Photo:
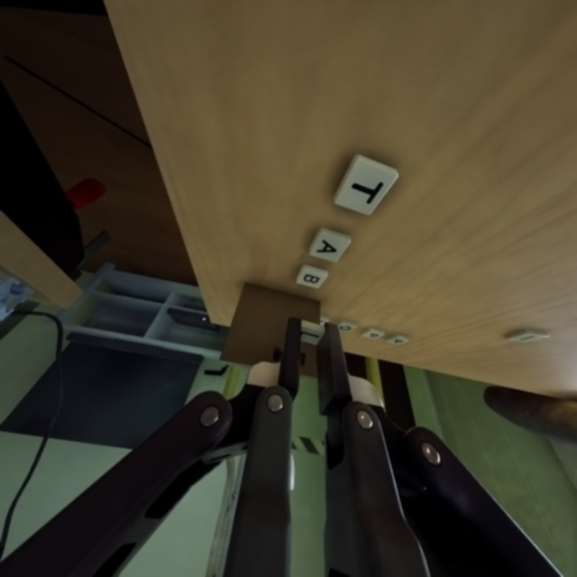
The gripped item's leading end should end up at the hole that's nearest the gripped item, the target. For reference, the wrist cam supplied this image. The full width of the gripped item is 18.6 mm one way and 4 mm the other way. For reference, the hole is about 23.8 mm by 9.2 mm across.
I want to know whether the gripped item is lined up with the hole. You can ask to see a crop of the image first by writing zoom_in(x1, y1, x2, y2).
zoom_in(230, 300, 330, 400)
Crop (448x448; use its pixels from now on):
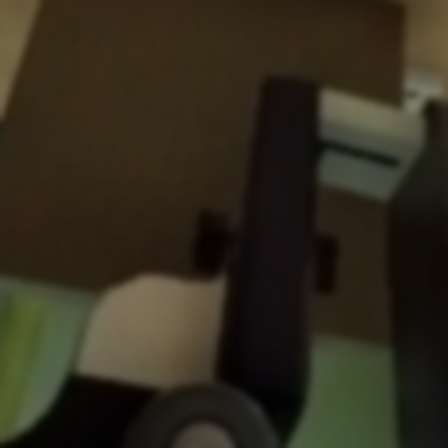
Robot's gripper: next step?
Tilt the gripped item's back end 7° to the right and 6° toward the bottom of the picture, pivoting on its leading end. Turn it 7° anticlockwise, as seen from its back end. Shift the gripped item 3.1 mm to the left and 5.6 mm toward the bottom of the picture. Then slide it straight in.
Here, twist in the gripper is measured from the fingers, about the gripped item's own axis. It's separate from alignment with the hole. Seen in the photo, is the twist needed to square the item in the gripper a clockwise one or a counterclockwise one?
It's a counterclockwise twist.
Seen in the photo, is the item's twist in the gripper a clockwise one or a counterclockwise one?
It's a clockwise twist.
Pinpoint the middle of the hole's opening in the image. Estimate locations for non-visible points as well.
x=266, y=252
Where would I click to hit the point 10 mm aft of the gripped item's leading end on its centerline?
x=354, y=144
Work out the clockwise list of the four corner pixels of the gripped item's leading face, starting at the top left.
x=276, y=143, x=405, y=179, x=402, y=206, x=270, y=170
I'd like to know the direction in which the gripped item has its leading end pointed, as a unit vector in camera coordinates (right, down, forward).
[-0.13, 0.61, 0.78]
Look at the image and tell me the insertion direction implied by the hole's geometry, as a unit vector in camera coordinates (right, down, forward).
[-0.26, 0.51, 0.82]
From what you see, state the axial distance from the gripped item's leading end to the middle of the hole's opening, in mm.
26.5
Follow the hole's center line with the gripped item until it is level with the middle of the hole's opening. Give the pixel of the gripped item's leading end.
x=284, y=217
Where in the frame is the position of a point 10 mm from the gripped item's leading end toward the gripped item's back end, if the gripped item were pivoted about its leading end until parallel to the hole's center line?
x=365, y=153
